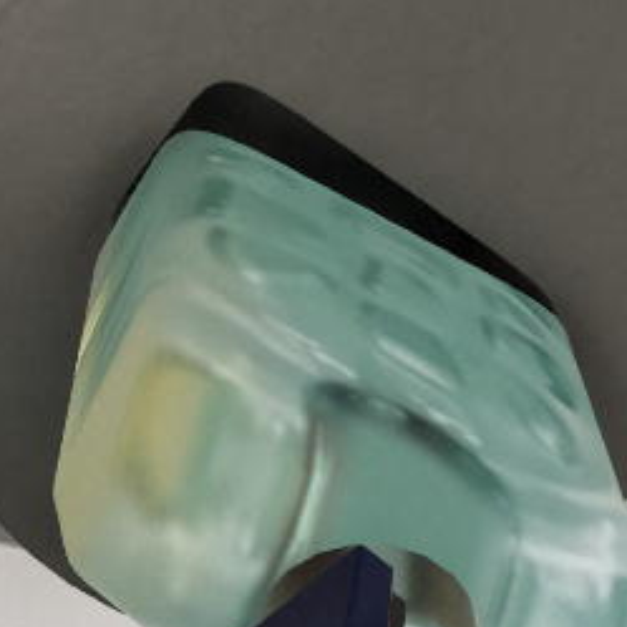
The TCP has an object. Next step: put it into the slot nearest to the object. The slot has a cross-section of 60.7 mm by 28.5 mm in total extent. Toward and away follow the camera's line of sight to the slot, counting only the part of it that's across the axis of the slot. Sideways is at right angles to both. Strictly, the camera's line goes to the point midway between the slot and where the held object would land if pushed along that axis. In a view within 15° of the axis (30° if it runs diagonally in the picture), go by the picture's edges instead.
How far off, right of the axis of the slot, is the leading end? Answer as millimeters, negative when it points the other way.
-2.7
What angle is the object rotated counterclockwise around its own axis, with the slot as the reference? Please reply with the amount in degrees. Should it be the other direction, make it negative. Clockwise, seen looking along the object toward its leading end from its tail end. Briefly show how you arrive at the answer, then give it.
Across its leading end, its midline runs from (131, 196) to (525, 401)
Matched to the slot, that would run from (148, 171) to (507, 423)
So it's rolled about 8° counterclockwise
Answer: 8
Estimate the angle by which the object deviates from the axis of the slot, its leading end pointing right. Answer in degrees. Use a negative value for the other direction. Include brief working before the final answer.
Leading end at (333, 301)
50 mm back along its center line: (351, 495)
If it were straight, that would be at (430, 463)
The difference has a component of 84.4 px left
At about 9.4 px/mm, that's 84.4 / 9.4 = 9.0 mm
Its tail end leans asin(9.0 / 50) = 10° that way, so its leading end points right
Answer: 10
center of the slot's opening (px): (341, 274)
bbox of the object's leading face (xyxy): [81, 107, 580, 479]
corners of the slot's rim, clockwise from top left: (222, 59), (574, 308), (448, 469), (90, 238)
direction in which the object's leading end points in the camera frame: [-0.04, -0.40, 0.92]
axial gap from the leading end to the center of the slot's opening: 4.5 mm
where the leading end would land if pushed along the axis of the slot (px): (326, 290)
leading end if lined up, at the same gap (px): (348, 286)
